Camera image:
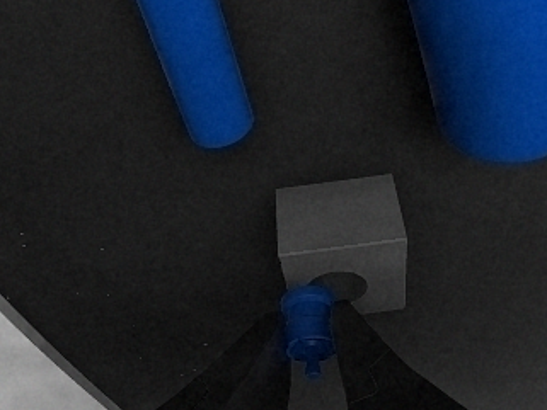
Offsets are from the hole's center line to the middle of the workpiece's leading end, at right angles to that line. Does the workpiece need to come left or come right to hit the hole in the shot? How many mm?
Right, 8 mm
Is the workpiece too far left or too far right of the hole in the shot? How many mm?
Left, 8 mm
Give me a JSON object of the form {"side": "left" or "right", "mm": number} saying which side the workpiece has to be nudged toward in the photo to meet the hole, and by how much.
{"side": "right", "mm": 8}
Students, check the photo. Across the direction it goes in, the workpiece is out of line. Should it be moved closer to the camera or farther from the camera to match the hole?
Farther
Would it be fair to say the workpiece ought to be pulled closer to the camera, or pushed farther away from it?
pushed
